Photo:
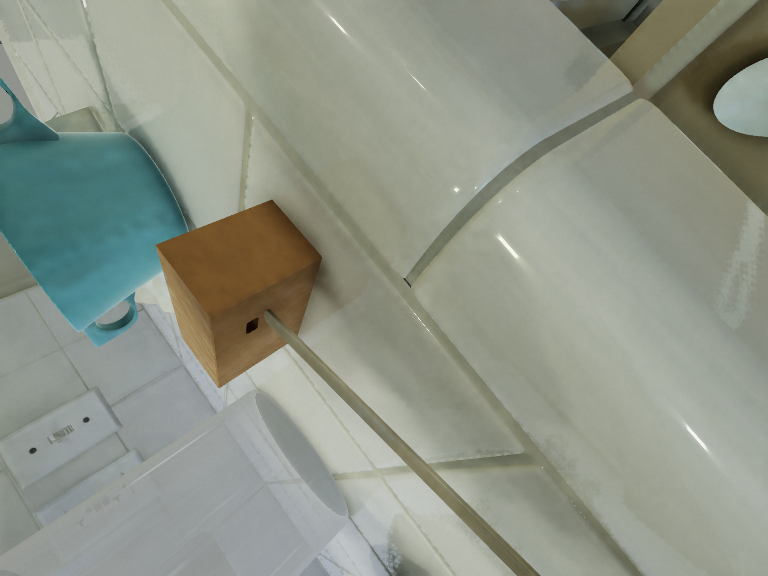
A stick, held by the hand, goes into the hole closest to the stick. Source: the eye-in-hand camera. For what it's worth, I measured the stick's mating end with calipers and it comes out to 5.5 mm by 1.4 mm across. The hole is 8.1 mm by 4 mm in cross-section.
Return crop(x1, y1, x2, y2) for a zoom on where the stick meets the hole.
crop(210, 270, 340, 400)
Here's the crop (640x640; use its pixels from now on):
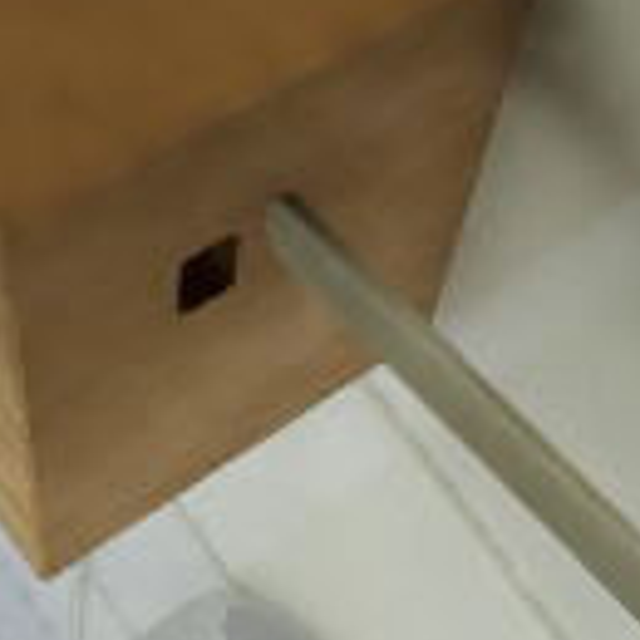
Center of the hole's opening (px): (208, 274)
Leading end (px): (275, 212)
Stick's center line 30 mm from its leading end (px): (614, 550)
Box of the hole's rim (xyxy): [177, 234, 239, 313]
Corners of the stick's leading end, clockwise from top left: (267, 187), (285, 178), (283, 237), (265, 246)
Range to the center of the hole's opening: 12.2 cm
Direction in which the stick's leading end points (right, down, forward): [-0.72, -0.58, 0.38]
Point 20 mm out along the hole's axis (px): (406, 529)
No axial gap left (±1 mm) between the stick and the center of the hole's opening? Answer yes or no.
Yes
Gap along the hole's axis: 1 mm
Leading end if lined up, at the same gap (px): (215, 284)
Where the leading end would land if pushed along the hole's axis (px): (268, 203)
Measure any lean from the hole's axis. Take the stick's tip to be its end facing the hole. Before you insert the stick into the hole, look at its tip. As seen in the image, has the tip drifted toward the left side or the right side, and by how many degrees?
The left side, 5 degrees
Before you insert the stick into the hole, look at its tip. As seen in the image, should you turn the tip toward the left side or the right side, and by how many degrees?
The right side, 5 degrees
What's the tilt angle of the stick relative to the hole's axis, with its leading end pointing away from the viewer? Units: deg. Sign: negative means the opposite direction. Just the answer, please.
+12
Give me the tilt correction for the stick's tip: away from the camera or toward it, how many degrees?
Toward the camera, 12°
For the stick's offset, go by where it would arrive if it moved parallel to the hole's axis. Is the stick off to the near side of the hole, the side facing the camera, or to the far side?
near
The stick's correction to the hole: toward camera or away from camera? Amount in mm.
Away from camera, 4 mm.
